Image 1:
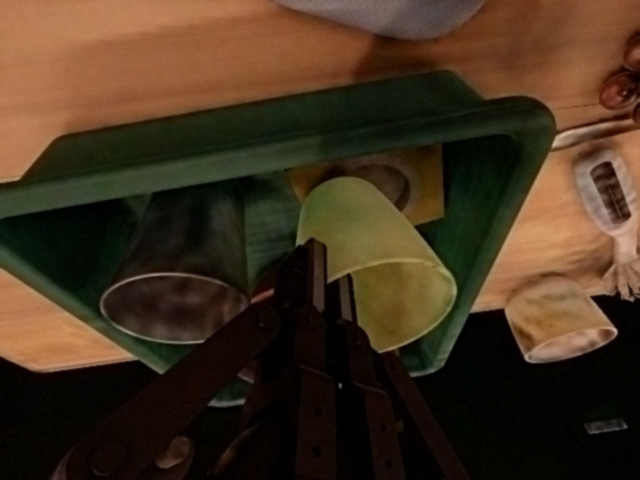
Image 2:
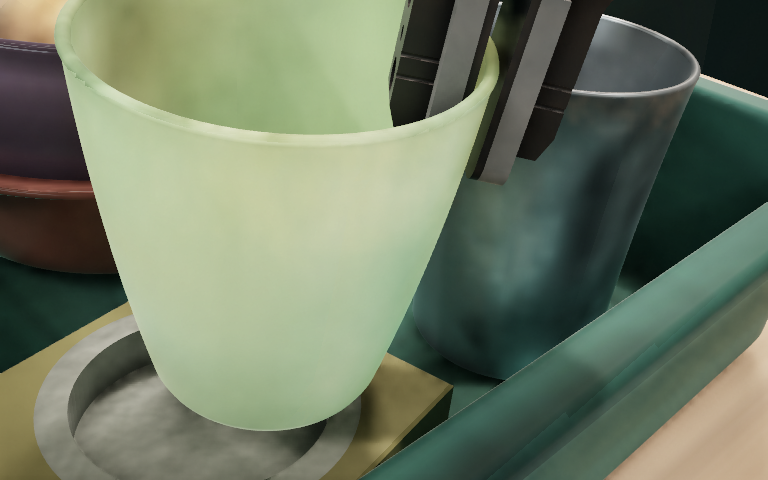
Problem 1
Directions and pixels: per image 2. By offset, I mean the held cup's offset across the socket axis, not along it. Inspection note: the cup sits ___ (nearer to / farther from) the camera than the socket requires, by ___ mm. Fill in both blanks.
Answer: Farther from, 10.9 mm
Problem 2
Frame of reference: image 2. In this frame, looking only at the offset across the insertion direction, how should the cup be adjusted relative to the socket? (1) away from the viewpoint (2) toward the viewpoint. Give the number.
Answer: 2
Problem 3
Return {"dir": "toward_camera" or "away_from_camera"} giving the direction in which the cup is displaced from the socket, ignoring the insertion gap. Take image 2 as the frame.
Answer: {"dir": "away_from_camera"}
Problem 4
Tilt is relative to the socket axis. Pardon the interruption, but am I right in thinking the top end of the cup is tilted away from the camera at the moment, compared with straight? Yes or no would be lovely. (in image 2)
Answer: No
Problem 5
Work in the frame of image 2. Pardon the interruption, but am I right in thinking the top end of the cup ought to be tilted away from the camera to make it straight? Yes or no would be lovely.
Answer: Yes
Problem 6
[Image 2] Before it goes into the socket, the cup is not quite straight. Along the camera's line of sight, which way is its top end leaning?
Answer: Toward the camera
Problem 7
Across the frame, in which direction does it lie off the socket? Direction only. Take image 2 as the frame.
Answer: right
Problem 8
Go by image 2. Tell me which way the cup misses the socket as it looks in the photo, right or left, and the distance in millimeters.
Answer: Right, 14.7 millimeters
